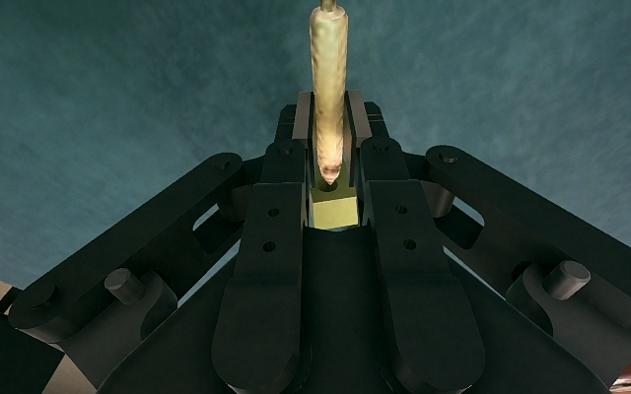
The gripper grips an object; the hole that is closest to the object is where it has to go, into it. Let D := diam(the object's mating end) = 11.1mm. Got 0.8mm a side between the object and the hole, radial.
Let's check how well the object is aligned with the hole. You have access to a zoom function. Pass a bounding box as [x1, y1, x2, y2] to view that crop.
[270, 100, 390, 220]
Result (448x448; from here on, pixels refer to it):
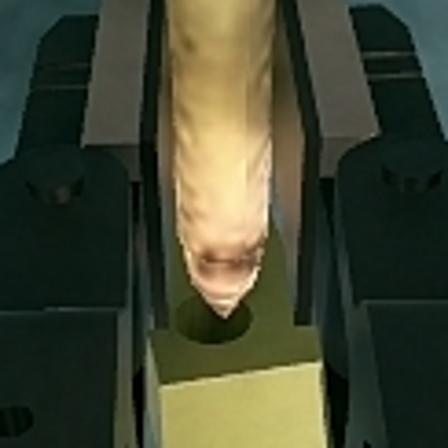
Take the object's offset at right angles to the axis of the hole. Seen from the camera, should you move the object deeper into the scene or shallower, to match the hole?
Deeper
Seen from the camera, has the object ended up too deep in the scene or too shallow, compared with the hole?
Too shallow
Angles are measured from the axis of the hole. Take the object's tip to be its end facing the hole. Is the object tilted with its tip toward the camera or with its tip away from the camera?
It's tilted 13° with its tip away from the camera.
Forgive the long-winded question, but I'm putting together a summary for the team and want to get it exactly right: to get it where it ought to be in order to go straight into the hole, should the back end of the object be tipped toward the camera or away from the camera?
Away
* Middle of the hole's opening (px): (212, 317)
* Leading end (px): (223, 312)
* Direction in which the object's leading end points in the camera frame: [0.05, 0.56, 0.83]
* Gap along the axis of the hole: 3.0 mm
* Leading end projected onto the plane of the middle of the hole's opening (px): (223, 327)
